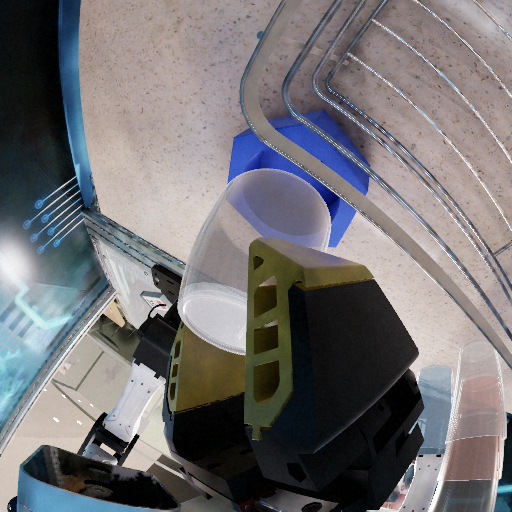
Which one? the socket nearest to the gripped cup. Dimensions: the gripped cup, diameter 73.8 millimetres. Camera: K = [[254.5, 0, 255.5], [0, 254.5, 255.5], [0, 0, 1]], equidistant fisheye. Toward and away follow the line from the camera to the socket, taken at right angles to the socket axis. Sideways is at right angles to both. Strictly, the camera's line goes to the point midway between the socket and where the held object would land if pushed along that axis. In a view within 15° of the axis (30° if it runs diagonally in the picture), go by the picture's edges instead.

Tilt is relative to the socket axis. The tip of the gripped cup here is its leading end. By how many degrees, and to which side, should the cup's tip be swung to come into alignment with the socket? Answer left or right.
6 degrees, right

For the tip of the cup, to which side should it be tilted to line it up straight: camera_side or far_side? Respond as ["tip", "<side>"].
["tip", "camera_side"]

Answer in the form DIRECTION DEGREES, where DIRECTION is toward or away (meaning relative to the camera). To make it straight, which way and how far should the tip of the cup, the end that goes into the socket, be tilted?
toward 5
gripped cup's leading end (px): (272, 222)
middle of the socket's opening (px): (288, 194)
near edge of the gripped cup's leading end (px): (300, 177)
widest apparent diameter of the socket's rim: 102 px
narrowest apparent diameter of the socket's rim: 84 px
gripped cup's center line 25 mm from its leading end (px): (261, 247)
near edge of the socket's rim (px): (313, 155)
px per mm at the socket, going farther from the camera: 1.1
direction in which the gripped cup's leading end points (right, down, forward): [0.29, -0.66, 0.70]
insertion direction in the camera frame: [0.40, -0.65, 0.64]
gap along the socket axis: 35.6 mm
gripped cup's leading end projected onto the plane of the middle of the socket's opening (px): (289, 195)
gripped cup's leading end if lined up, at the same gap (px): (271, 221)
